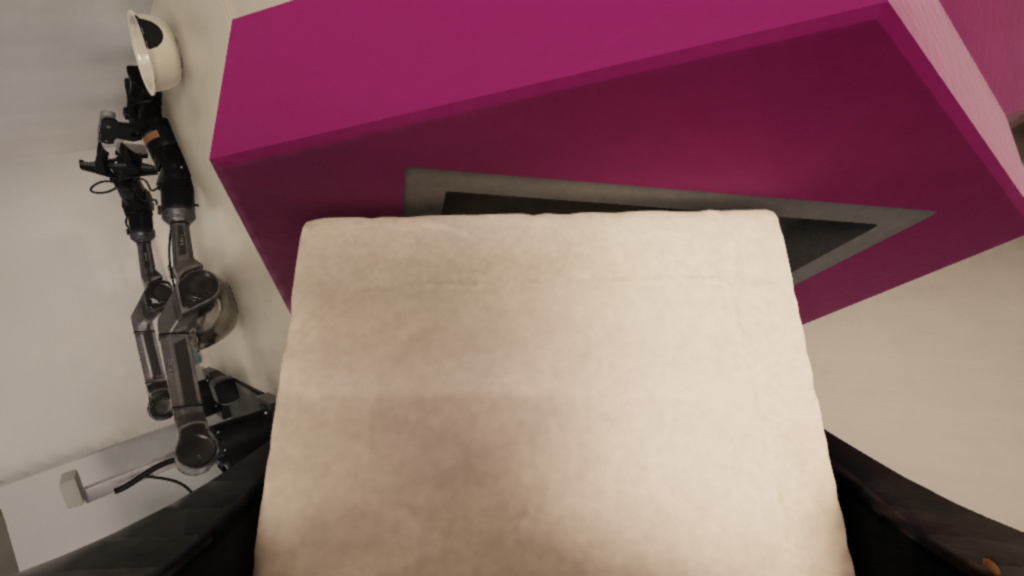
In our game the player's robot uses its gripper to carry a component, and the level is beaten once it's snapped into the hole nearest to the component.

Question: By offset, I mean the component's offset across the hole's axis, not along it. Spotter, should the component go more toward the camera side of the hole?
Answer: No
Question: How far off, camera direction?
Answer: 4 mm too close to the camera.
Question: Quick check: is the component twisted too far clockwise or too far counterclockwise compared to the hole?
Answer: counterclockwise
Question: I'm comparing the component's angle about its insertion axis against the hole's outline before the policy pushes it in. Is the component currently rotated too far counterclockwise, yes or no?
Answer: Yes.
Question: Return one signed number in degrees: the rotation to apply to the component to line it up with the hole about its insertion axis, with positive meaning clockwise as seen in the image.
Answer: 12
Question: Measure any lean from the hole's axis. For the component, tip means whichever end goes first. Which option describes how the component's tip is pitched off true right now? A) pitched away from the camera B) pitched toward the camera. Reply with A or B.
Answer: A
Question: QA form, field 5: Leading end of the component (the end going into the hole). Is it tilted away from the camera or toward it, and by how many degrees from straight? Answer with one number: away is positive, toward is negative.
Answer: 4°
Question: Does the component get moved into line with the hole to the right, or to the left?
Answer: right
